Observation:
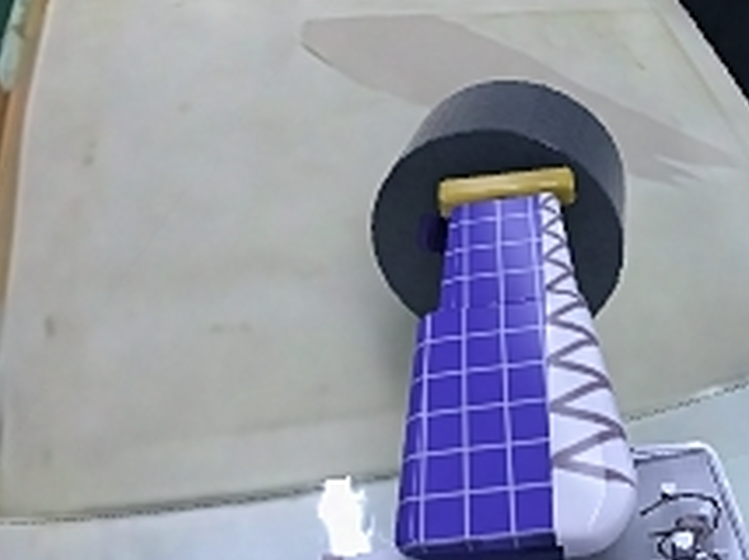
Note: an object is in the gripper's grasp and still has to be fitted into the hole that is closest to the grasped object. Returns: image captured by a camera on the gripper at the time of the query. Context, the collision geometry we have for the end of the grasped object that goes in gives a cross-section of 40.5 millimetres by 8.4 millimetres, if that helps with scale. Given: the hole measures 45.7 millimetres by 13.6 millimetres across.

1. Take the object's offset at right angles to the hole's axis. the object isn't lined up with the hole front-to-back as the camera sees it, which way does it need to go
back, away from the camera
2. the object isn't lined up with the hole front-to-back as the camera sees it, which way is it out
forward, toward the camera
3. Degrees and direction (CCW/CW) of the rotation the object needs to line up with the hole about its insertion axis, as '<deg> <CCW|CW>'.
15 CW
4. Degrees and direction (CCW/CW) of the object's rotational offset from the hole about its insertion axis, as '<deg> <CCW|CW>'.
15 CCW
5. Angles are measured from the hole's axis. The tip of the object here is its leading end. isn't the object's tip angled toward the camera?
yes
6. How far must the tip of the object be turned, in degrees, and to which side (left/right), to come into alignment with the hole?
14 degrees, right
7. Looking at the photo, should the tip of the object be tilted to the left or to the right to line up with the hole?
To the right.
